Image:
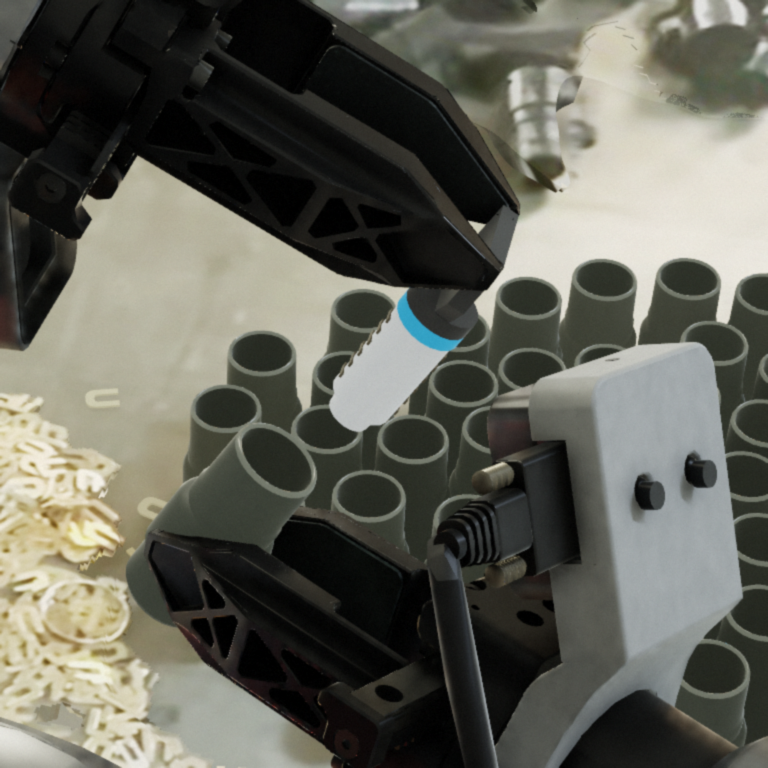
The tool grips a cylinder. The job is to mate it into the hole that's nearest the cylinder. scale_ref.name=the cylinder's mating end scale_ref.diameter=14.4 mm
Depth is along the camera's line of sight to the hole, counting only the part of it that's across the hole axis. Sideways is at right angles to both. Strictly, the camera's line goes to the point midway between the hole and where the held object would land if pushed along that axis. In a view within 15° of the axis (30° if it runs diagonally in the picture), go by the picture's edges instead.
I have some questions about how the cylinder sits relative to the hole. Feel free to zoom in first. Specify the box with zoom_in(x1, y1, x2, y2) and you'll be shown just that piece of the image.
zoom_in(170, 270, 490, 590)
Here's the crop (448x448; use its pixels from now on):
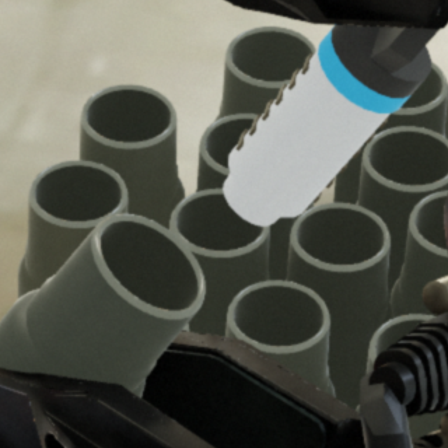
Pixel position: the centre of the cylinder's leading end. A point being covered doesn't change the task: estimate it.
(250, 201)
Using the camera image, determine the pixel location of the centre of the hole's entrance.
(151, 263)
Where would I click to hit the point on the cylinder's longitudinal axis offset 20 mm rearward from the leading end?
(321, 118)
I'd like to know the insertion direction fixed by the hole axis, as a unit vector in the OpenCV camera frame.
[-0.54, 0.64, 0.55]
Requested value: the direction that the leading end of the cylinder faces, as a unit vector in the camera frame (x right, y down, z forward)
[-0.55, 0.63, 0.54]
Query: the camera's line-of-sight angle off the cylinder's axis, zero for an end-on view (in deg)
56
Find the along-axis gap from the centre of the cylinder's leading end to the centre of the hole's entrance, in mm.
20.4
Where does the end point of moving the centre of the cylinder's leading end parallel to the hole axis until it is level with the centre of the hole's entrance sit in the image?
(181, 282)
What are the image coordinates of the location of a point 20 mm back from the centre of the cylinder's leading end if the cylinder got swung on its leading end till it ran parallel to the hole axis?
(320, 118)
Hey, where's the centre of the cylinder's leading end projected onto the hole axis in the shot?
(219, 181)
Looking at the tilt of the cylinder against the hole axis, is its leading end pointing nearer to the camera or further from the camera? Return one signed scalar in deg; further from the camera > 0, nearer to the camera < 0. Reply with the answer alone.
0
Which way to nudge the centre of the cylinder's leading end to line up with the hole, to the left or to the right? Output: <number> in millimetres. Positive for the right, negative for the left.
-5.5
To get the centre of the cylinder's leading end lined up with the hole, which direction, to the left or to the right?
Left
